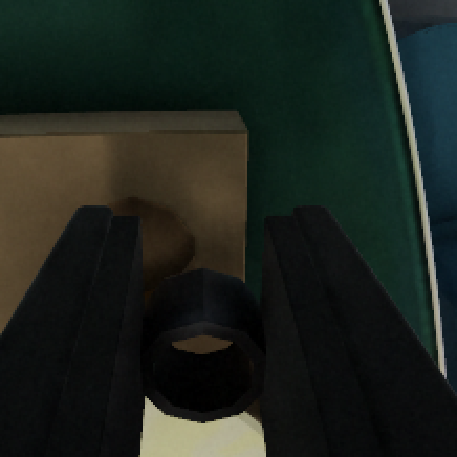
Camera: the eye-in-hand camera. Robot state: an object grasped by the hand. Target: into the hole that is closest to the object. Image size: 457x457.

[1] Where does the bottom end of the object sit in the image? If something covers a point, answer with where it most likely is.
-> (201, 318)
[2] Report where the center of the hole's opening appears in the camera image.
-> (135, 256)
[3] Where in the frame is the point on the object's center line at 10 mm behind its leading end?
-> (203, 371)
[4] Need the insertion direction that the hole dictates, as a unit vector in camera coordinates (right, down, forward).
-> [0.01, -0.33, 0.94]
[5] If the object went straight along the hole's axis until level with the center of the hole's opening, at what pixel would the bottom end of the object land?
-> (199, 279)
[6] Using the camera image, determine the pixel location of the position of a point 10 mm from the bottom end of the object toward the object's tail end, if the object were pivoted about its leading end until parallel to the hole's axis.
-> (204, 360)
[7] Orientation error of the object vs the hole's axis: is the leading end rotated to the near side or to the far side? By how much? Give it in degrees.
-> Near side, 8°
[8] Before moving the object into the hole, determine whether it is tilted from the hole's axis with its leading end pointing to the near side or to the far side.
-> Near side
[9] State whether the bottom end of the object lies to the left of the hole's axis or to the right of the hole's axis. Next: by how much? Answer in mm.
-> Right, 8.9 mm
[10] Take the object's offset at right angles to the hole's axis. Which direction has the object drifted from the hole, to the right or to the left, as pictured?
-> It has drifted to the right.
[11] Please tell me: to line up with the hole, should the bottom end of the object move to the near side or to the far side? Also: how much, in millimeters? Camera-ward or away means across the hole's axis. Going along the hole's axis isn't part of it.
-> Near side, 2.9 mm
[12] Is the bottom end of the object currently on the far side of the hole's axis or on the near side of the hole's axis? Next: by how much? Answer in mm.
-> Far side, 2.9 mm
